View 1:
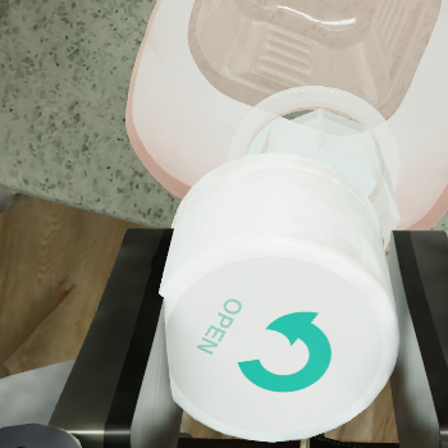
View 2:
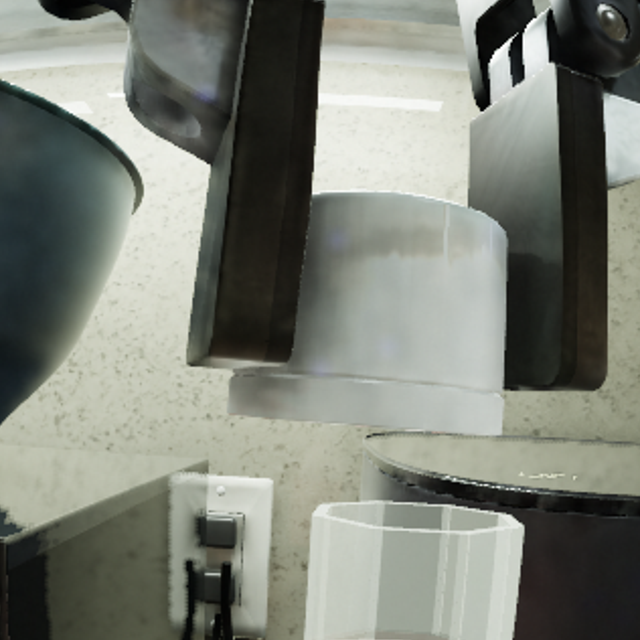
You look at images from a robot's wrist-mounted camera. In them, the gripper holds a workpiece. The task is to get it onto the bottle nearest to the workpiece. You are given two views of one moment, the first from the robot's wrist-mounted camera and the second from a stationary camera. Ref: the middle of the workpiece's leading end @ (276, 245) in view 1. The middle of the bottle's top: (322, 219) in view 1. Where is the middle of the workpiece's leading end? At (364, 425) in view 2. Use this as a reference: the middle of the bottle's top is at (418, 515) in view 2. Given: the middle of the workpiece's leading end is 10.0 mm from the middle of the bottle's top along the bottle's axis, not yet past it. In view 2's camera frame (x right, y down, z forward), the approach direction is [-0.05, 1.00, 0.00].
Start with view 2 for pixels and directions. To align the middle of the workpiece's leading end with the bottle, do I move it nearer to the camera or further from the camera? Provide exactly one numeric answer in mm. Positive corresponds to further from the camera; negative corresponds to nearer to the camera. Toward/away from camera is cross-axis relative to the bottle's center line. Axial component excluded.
1.8
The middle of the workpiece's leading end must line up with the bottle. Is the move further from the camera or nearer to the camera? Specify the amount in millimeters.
further, 1.8 mm
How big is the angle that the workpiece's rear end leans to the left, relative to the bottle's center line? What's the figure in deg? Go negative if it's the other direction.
-1
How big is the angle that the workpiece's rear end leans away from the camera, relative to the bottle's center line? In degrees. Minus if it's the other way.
0
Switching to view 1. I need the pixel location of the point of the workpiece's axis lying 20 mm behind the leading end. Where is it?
(272, 332)
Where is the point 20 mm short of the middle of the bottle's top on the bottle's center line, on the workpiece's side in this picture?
(325, 290)
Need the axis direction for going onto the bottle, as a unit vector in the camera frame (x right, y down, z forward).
[0.01, -0.34, 0.94]
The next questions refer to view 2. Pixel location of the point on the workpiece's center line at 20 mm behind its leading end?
(376, 251)
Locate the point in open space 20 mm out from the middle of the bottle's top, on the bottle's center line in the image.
(427, 342)
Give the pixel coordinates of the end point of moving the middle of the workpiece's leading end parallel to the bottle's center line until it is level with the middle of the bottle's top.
(359, 514)
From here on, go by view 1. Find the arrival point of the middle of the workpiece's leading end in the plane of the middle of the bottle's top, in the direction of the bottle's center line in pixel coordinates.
(279, 213)
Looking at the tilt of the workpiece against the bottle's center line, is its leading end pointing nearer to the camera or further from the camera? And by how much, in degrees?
nearer, 1 deg
